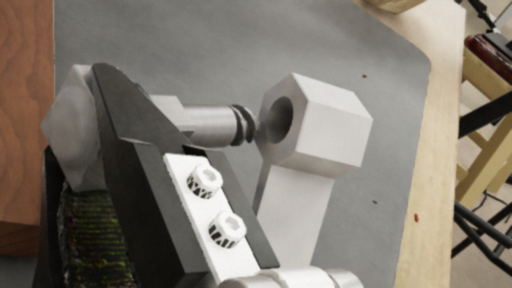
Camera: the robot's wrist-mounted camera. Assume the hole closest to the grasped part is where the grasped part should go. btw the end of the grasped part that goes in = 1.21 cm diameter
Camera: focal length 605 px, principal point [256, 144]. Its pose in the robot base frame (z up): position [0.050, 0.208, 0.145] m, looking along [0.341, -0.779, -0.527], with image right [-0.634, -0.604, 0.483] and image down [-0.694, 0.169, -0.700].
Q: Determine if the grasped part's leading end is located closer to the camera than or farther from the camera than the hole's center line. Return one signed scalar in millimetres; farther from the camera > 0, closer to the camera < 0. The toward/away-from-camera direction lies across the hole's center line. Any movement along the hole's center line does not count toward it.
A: 7.3

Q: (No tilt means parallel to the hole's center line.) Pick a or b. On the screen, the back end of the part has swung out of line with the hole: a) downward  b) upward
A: a

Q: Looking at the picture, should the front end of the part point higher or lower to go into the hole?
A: lower

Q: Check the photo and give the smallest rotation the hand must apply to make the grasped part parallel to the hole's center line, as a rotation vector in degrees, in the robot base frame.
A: [-3, 2, -23]

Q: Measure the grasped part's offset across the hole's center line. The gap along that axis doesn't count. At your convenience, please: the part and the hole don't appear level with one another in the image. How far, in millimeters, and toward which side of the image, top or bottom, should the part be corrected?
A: Toward the top, 3.0 mm

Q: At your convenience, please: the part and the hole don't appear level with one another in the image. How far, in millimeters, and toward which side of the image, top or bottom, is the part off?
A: Toward the bottom, 3.0 mm

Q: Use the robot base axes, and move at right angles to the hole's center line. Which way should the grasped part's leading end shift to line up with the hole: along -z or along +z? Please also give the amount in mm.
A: +z, 6.6 mm

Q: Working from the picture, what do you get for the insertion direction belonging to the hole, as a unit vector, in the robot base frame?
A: [-0.51, -0.86, 0.00]

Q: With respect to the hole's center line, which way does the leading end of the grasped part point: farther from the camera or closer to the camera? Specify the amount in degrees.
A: Farther, 21°

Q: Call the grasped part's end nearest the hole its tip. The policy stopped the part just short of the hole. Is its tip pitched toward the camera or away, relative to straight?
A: Its tip is pitched away from the camera.

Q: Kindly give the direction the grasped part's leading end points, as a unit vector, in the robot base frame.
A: [-0.13, -0.99, -0.06]

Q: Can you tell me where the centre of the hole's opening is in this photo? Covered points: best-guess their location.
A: [278, 120]

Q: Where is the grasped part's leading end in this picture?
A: [257, 125]

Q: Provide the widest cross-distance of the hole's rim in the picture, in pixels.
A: 49 px

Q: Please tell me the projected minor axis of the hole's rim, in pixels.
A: 26 px

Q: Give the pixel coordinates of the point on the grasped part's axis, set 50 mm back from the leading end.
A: [117, 127]

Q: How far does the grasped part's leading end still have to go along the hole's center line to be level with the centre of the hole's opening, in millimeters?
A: 2.2 mm

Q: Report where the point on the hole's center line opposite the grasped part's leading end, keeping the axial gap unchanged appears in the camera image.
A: [272, 118]

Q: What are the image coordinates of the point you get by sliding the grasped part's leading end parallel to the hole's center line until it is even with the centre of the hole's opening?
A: [263, 126]

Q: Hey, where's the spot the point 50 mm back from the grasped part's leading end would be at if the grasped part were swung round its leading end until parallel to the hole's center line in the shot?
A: [91, 81]
